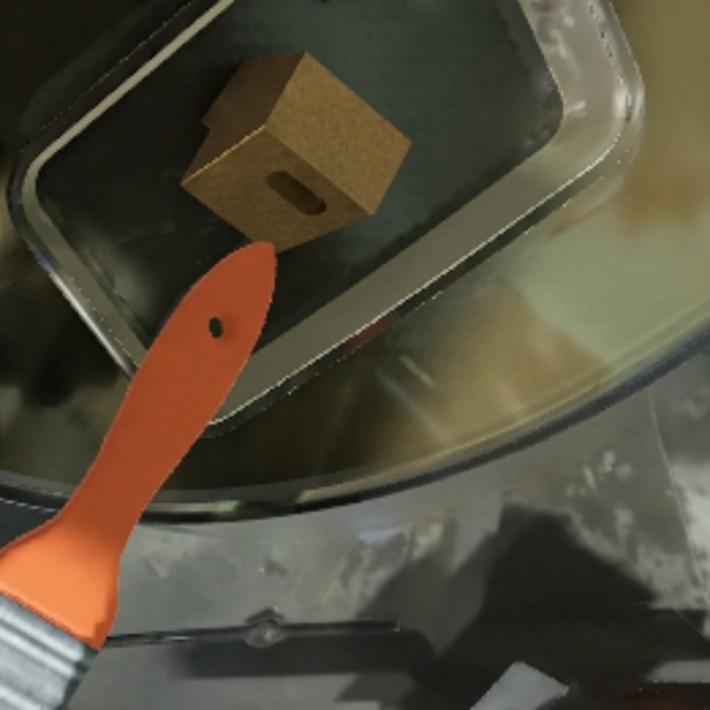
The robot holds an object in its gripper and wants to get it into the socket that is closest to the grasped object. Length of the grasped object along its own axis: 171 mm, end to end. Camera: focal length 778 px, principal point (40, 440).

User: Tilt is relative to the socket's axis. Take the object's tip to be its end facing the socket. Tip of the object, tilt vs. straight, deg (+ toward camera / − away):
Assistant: 2°

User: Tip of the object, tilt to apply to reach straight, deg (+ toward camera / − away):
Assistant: -2°

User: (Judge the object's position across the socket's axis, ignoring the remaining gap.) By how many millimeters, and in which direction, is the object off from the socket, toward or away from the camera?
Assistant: 2.0 mm toward the camera

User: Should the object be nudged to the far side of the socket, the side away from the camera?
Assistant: Yes

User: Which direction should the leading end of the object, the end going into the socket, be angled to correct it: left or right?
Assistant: left

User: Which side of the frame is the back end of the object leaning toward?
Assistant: Left

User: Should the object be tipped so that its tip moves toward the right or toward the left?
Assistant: Its tip should move toward the left.
